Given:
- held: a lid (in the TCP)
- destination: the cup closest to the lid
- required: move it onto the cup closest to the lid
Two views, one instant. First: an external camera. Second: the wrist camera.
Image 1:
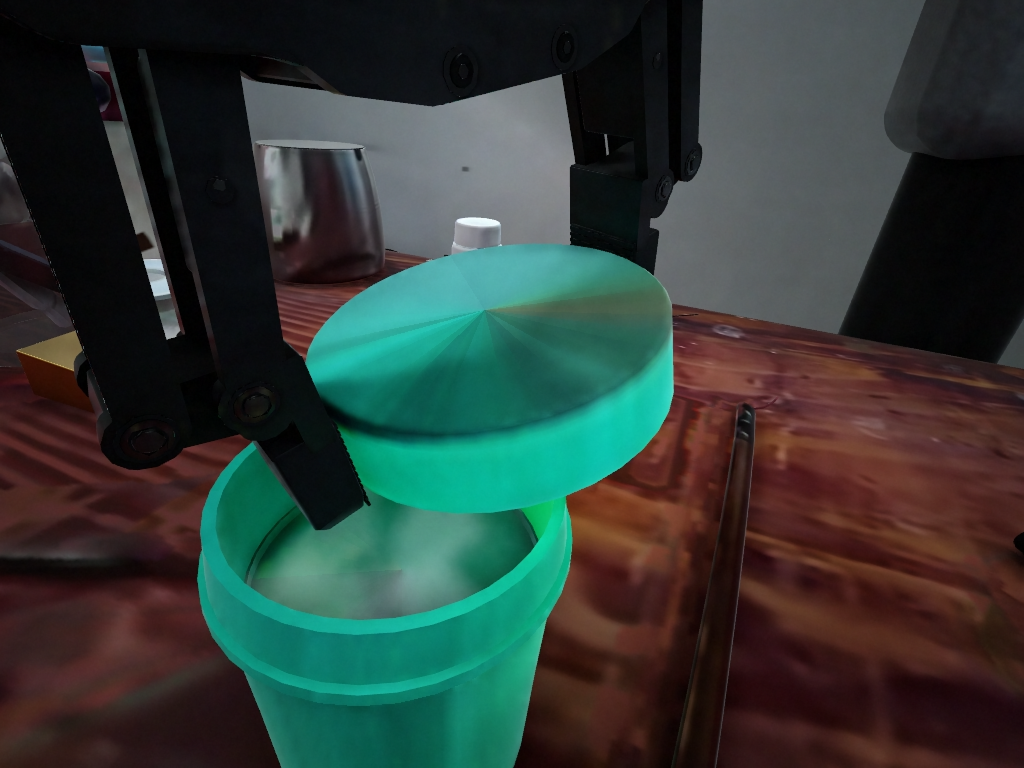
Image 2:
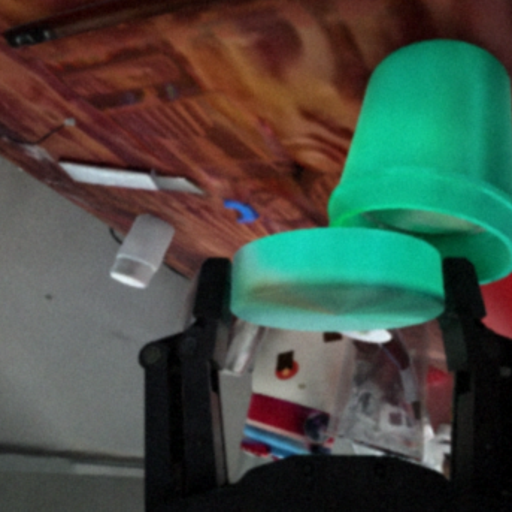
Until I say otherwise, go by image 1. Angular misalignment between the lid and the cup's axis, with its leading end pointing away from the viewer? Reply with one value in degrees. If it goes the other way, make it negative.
+6.0
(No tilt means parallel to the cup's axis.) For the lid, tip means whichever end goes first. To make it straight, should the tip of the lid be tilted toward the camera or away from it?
The tip should be tilted 6.0° toward the camera.
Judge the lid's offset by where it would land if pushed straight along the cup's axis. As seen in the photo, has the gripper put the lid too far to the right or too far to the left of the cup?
It has put it too far to the right.
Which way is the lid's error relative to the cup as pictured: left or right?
Right
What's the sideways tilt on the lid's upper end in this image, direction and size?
Left, 12.6°
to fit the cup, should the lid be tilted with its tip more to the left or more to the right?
left
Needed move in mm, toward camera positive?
17 mm
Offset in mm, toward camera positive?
-17 mm
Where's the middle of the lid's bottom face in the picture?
x=498, y=379
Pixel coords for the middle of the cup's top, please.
x=396, y=477
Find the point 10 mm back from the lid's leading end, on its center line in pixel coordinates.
x=490, y=336
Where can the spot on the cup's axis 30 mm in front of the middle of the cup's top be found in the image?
x=386, y=315
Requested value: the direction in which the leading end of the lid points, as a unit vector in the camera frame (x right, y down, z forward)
[0.14, 0.80, 0.58]
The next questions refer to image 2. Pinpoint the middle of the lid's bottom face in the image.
x=334, y=266
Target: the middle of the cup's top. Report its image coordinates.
x=416, y=252
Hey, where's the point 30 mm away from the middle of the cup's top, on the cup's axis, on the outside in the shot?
x=405, y=346
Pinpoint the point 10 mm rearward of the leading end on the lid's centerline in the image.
x=335, y=297
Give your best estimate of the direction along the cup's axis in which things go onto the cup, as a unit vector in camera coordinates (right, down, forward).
[0.24, -0.83, 0.50]
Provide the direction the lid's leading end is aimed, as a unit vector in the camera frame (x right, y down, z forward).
[0.01, -0.88, 0.47]
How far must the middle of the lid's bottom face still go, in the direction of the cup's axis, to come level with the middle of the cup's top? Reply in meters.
0.011 m
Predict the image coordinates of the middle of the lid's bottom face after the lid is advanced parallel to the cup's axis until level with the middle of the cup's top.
x=341, y=237
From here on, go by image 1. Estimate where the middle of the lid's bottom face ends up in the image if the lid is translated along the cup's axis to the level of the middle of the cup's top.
x=495, y=424
